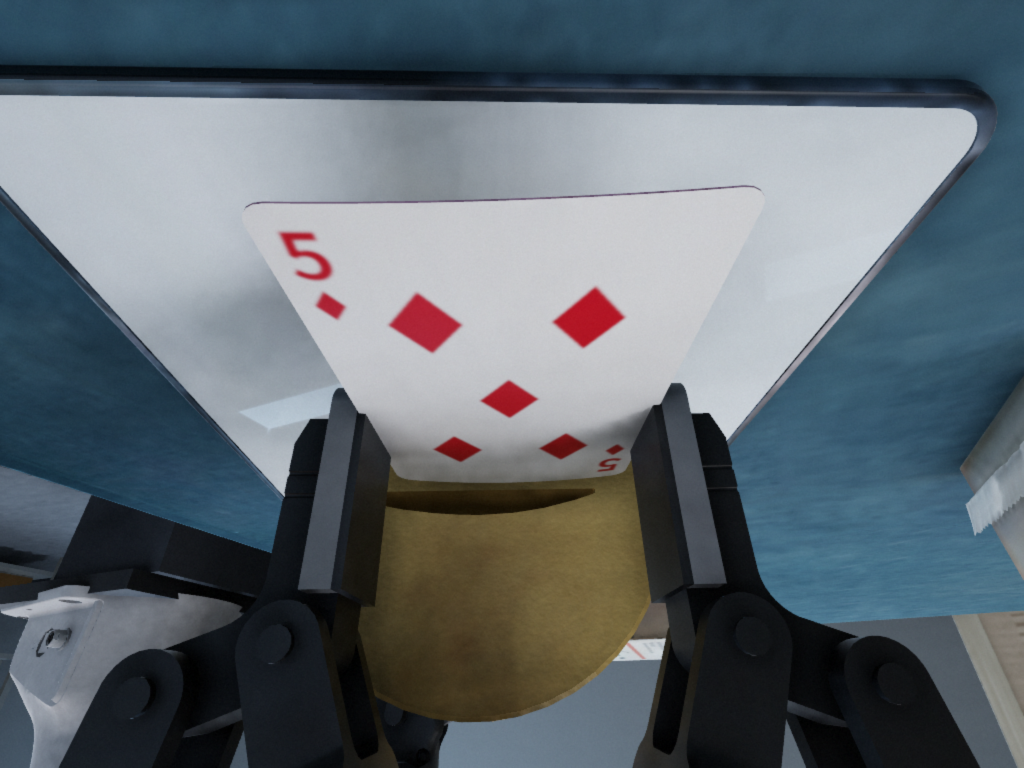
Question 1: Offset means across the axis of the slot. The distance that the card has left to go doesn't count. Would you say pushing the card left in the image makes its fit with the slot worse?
No
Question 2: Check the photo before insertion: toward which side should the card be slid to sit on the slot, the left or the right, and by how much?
The left, 8.2 mm
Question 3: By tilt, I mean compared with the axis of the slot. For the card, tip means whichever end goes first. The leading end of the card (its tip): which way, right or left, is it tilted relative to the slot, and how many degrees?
Right, 2°
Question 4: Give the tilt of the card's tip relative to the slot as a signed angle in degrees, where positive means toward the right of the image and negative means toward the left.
+2°
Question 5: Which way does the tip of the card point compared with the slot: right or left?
Right
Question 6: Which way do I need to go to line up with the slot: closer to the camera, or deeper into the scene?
Closer to the camera.
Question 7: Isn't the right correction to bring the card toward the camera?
Yes
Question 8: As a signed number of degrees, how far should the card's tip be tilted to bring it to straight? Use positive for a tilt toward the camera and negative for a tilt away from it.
+3°
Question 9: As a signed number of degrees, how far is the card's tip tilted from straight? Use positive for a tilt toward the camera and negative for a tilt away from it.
-3°
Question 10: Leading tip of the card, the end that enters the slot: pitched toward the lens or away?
Away
